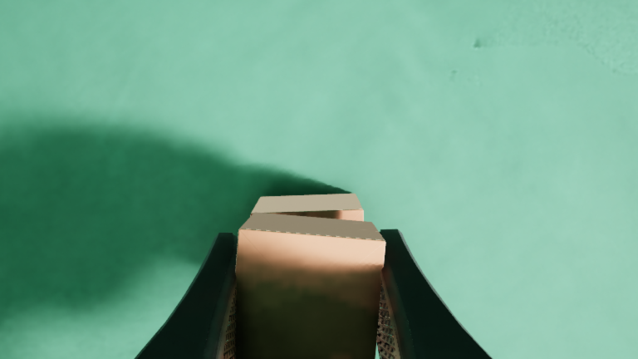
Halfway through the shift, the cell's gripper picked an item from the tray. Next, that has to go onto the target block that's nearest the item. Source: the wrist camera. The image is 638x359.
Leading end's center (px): [308, 273]
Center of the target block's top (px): [308, 264]
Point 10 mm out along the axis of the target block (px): [308, 275]
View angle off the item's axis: 12.6 deg
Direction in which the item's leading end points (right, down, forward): [0.00, -0.06, 1.00]
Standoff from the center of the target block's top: 9 mm
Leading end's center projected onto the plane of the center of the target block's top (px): [308, 264]
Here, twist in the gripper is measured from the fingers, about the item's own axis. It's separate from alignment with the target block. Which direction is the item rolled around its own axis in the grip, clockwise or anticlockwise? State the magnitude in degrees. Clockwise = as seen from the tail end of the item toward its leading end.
Clockwise, 6.0 deg
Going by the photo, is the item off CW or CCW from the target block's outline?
It's off 6.9° CW.
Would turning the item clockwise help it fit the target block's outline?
No.
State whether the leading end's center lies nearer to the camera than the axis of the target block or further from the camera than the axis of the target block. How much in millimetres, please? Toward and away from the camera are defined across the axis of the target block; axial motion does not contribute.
0 mm
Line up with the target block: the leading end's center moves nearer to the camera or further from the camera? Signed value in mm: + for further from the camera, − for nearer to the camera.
0
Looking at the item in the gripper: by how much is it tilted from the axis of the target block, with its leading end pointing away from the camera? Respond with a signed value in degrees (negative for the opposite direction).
3.7
